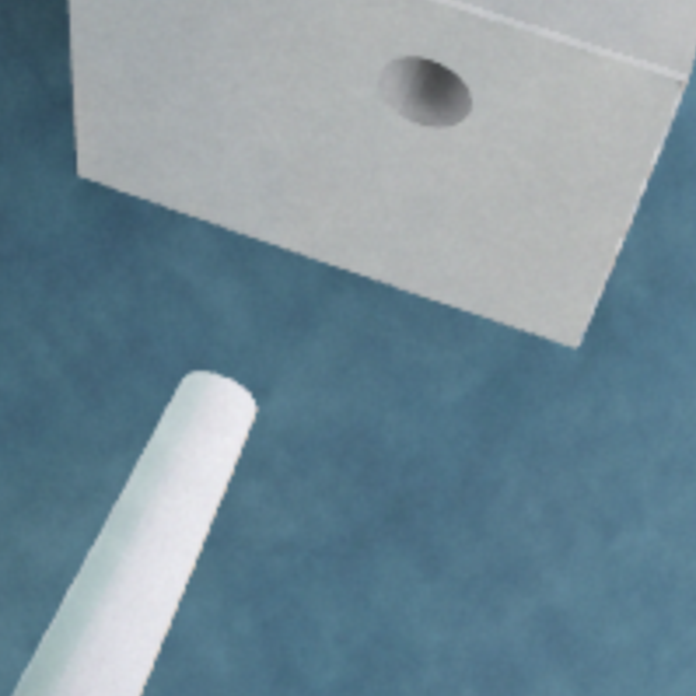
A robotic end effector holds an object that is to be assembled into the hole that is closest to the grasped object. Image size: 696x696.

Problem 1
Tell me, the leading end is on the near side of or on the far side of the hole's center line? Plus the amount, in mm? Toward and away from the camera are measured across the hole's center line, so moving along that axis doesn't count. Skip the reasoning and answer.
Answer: 3.8 mm to the far side
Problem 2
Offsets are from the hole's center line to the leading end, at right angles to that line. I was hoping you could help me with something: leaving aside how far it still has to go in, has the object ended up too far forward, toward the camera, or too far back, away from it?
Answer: back
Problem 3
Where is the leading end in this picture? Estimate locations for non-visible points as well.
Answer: (219, 395)
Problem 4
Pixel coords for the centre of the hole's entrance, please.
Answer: (424, 92)
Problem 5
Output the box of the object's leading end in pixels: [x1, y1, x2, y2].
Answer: [181, 370, 257, 419]
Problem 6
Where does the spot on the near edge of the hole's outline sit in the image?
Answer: (438, 62)
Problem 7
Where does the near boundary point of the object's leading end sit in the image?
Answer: (227, 377)
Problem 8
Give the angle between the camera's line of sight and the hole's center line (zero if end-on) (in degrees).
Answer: 49.1
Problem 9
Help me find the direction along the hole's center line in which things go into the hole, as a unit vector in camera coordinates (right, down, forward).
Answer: [0.38, -0.70, 0.61]
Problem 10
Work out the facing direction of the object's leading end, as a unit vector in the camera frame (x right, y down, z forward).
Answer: [0.37, -0.69, 0.62]
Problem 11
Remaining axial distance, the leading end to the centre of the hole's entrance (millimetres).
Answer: 31.9 mm
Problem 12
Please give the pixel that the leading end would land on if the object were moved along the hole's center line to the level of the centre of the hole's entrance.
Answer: (358, 95)
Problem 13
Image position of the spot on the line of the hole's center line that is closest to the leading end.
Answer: (292, 401)
